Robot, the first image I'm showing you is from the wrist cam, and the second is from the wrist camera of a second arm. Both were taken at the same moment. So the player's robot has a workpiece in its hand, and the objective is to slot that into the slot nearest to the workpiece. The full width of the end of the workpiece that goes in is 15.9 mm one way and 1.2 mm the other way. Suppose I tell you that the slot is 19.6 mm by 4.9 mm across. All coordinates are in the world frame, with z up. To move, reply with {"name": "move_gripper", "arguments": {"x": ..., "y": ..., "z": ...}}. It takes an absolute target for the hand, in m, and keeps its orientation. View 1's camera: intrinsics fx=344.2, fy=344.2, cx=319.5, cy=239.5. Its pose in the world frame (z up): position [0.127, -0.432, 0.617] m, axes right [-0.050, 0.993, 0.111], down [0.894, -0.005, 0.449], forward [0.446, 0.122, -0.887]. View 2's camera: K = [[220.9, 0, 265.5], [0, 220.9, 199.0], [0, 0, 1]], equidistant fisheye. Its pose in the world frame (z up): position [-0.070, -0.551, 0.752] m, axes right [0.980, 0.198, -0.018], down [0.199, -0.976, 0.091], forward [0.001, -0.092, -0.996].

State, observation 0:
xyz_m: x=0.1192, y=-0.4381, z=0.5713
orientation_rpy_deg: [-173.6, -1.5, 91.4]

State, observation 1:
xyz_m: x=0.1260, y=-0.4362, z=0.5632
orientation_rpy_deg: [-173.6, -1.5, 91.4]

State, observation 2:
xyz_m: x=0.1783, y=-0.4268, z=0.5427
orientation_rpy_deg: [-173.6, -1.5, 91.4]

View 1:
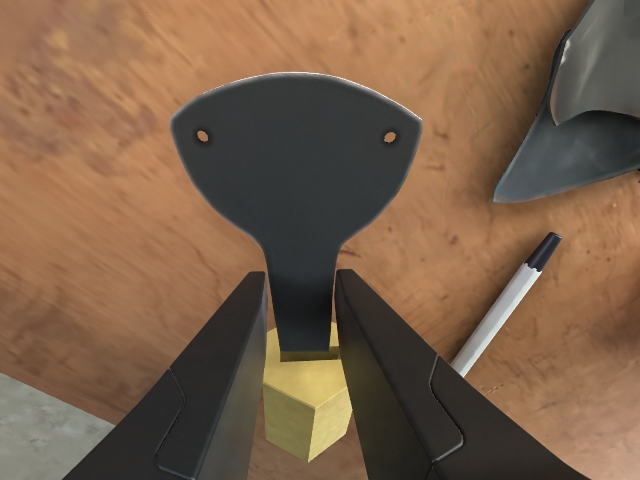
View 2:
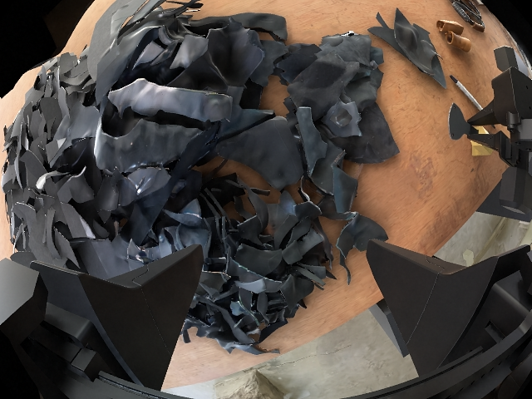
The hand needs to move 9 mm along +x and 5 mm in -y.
{"name": "move_gripper", "arguments": {"x": 0.1873, "y": -0.4318, "z": 0.5427}}

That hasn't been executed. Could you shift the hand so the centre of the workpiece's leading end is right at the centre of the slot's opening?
{"name": "move_gripper", "arguments": {"x": 0.1863, "y": -0.4241, "z": 0.5363}}
